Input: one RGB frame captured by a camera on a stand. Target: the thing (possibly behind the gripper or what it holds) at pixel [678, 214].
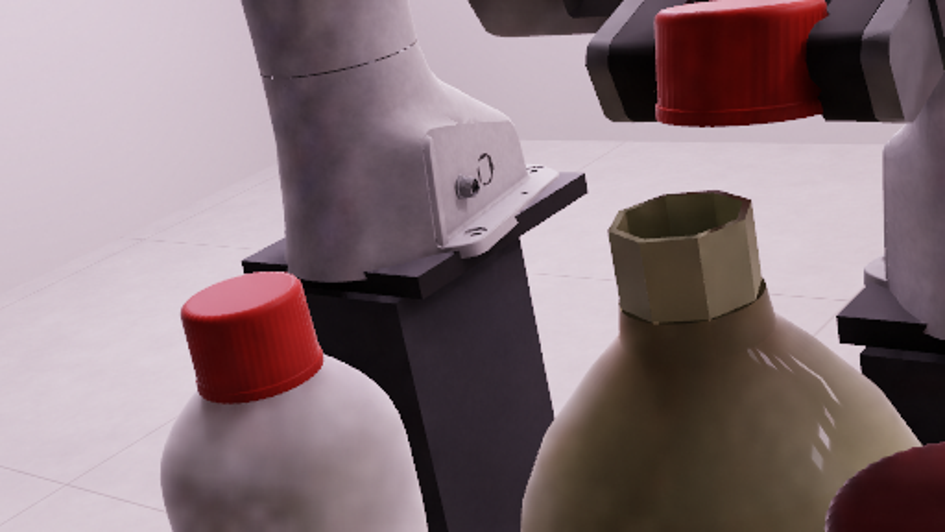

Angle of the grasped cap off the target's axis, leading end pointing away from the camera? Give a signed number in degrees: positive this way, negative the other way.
-7
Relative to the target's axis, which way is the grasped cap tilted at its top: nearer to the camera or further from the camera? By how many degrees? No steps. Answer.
further, 7°
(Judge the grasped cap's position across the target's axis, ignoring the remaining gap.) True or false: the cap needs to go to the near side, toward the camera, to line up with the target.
True
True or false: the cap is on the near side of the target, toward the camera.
False
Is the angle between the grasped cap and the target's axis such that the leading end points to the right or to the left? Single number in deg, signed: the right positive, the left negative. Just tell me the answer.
-4
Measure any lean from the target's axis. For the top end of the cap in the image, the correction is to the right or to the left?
left
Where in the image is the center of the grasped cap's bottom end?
[745, 112]
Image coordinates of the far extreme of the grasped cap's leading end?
[740, 101]
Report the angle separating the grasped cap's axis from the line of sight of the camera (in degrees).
82°
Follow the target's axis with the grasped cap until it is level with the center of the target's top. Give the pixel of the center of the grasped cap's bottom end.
[754, 185]
